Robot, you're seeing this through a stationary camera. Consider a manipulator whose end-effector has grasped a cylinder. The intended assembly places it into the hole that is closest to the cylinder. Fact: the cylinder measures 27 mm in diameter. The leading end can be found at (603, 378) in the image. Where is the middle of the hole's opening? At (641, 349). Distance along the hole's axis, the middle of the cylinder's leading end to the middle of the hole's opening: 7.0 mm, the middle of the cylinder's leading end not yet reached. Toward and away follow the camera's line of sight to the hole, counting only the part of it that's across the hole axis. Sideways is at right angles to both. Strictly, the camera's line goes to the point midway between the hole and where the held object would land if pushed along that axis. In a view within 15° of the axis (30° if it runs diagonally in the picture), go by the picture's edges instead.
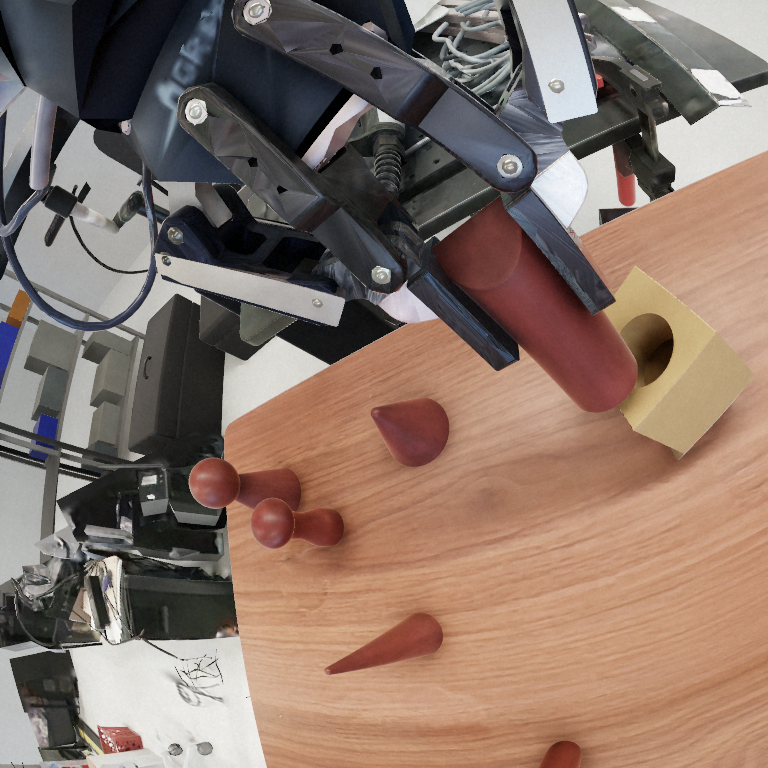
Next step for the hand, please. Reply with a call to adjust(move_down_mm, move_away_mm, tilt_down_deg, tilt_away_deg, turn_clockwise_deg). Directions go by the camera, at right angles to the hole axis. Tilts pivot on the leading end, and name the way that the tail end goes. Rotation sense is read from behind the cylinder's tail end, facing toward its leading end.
adjust(-15.7, -3.3, 16, 4, 0)
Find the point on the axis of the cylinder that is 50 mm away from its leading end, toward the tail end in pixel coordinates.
(525, 284)
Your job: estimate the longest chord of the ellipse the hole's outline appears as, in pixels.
78 px
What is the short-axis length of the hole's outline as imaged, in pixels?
57 px
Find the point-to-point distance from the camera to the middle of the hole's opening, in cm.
14.8 cm
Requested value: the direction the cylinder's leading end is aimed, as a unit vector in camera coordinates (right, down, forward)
[0.75, 0.51, 0.43]
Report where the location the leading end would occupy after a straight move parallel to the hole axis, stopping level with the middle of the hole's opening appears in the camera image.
(615, 384)
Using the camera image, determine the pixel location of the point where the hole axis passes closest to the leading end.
(630, 342)
